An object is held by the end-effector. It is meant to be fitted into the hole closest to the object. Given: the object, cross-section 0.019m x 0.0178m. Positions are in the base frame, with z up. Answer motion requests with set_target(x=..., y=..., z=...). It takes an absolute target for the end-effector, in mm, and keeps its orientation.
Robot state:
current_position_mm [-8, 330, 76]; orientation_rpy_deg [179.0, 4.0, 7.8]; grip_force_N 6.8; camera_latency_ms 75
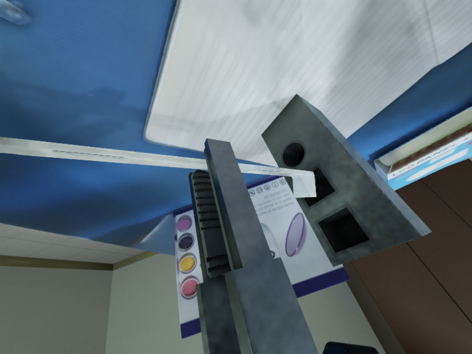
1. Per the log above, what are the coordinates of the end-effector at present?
[-8, 330, 76]
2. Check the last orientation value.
[179.0, 4.0, 7.8]
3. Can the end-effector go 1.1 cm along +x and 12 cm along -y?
set_target(x=3, y=210, z=76)
